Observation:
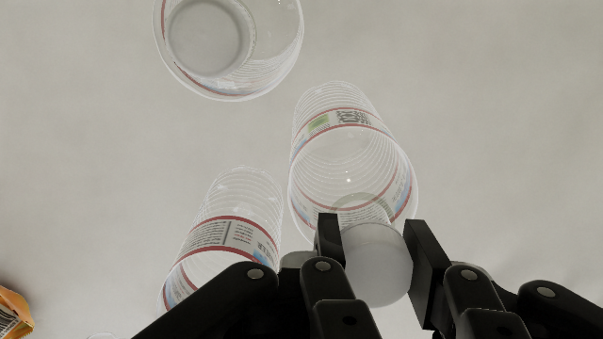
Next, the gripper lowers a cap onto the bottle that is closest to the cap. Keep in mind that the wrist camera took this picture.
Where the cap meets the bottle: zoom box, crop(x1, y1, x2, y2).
crop(230, 140, 420, 330)
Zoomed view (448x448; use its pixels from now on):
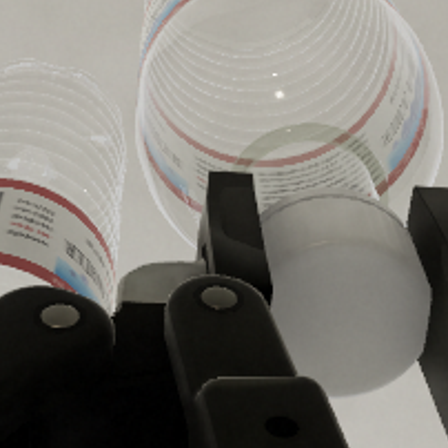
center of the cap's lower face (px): (324, 269)
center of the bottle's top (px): (306, 202)
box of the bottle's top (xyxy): [222, 125, 388, 275]
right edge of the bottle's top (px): (388, 182)
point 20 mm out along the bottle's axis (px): (321, 261)
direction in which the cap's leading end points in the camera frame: [-0.01, -0.34, 0.94]
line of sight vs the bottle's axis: 29°
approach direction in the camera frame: [0.00, -0.36, 0.93]
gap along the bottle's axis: 25.1 mm
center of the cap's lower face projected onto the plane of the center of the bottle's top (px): (304, 193)
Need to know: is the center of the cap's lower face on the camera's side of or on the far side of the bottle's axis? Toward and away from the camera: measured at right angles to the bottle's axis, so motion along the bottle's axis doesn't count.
camera's side
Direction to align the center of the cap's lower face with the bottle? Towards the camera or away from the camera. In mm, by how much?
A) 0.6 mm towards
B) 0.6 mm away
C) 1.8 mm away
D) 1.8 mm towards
C
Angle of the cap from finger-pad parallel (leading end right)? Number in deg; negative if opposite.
-1
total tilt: 1°
